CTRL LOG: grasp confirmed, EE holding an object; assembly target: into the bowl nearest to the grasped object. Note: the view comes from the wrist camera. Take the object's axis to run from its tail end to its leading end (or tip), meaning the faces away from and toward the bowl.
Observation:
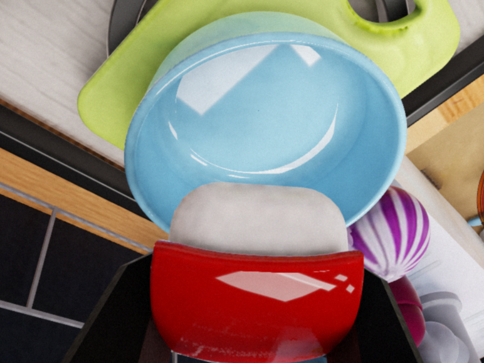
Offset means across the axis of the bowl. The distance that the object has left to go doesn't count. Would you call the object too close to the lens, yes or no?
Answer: Yes

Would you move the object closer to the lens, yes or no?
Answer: No

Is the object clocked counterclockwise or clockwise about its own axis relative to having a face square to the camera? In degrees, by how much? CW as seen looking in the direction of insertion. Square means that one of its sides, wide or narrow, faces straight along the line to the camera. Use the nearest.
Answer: 1° clockwise

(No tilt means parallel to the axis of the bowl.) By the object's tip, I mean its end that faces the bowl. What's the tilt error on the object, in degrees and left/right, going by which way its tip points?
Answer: 12° right

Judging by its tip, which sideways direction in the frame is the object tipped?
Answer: Right

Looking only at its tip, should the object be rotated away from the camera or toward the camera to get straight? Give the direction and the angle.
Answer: Away from the camera, 13°

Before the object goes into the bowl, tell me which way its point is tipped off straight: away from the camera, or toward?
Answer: Toward
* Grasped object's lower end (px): (257, 232)
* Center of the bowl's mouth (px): (273, 171)
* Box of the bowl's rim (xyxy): [134, 45, 400, 252]
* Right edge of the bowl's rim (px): (400, 145)
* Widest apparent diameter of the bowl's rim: 270 px
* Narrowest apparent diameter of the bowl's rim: 203 px
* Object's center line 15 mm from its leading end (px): (254, 293)
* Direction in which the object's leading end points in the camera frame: [0.01, -0.86, 0.50]
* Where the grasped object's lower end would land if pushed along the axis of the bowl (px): (247, 172)
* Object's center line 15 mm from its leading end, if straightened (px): (267, 285)
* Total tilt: 17°
